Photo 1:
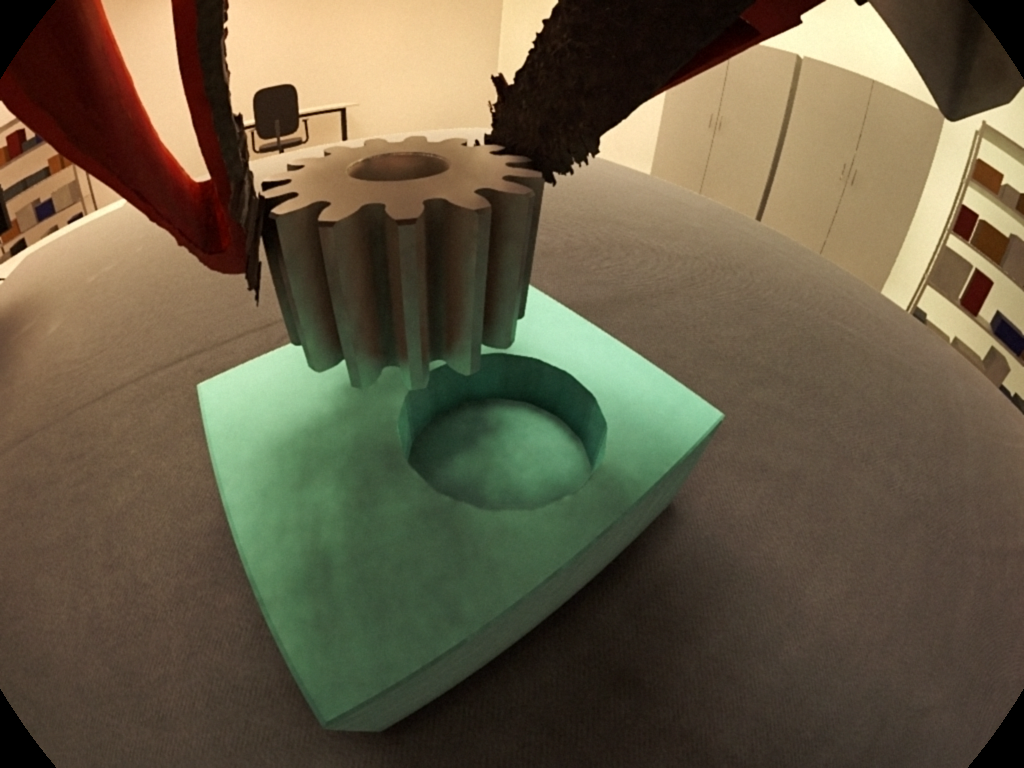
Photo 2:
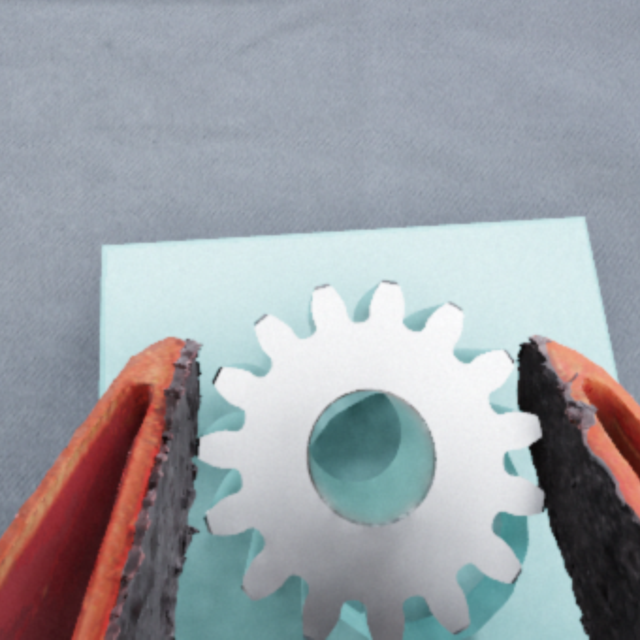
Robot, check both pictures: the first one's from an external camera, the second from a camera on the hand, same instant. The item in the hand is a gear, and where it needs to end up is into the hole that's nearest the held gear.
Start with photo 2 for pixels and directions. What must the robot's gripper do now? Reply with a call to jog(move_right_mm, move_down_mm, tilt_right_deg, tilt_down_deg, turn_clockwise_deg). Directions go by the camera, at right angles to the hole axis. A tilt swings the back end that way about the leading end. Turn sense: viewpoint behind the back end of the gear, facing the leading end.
jog(12.5, 15.0, 1, -4, 0)
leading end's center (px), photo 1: [405, 304]
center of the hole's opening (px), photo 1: [503, 418]
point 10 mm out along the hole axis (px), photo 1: [506, 381]
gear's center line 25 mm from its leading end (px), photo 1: [398, 168]
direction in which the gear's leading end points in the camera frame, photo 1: [-0.10, 0.69, 0.72]
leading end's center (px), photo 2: [352, 430]
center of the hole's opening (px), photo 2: [410, 512]
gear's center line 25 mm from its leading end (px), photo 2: [370, 455]
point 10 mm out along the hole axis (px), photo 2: [421, 522]
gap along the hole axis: 22.8 mm
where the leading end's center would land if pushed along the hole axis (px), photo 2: [340, 425]
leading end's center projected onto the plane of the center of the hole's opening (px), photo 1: [414, 397]

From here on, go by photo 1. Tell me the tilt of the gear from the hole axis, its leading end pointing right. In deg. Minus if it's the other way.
-1.0
